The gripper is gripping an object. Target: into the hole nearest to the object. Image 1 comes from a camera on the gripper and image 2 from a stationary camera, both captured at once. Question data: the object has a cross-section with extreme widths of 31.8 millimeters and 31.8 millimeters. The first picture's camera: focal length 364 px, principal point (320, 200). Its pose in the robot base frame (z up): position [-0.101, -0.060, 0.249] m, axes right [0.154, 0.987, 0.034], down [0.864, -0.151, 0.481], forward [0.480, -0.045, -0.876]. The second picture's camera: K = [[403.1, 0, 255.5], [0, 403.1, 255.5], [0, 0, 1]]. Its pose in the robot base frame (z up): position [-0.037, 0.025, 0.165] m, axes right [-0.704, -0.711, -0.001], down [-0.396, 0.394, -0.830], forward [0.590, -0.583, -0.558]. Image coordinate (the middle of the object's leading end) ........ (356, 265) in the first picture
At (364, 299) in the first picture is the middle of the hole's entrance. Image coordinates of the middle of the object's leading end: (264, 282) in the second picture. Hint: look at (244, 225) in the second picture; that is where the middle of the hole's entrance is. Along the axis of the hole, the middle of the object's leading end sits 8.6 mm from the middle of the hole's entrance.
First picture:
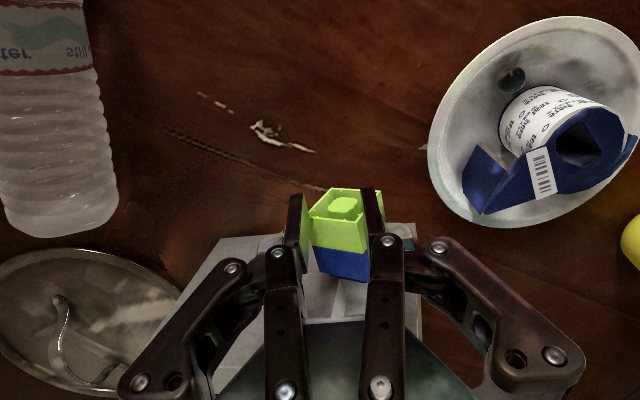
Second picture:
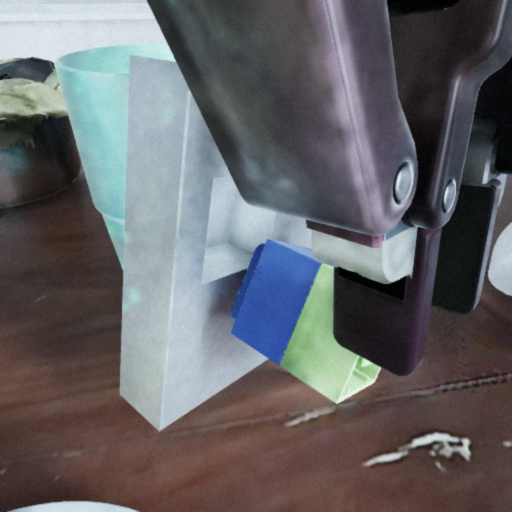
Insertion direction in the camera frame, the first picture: [0.24, 0.85, 0.47]
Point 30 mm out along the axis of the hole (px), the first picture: (353, 257)
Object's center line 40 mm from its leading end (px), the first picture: (343, 208)
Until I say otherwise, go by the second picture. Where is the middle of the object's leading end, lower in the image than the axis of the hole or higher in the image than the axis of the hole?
Lower
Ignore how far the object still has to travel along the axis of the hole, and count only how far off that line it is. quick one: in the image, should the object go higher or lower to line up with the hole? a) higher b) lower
a
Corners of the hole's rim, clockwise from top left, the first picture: (339, 278), (396, 276), (394, 323), (329, 323)
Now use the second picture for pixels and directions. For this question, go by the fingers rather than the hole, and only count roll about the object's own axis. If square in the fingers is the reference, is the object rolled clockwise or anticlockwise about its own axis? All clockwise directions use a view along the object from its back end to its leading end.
Clockwise
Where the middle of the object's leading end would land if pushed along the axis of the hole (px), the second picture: (245, 272)
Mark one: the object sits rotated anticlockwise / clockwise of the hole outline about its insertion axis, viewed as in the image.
clockwise
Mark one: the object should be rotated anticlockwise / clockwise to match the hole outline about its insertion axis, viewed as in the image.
anticlockwise
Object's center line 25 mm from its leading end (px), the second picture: (326, 315)
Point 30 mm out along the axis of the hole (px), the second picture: (322, 258)
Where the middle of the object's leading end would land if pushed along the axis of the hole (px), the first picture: (359, 276)
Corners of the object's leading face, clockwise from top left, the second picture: (257, 241), (297, 250), (270, 315), (227, 318)
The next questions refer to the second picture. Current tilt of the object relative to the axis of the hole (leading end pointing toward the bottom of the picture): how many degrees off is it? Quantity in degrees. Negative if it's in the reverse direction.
-1
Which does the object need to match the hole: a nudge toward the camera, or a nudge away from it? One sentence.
It needs a nudge toward the camera.
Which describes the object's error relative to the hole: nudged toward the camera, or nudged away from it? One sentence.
It's nudged away from the camera.
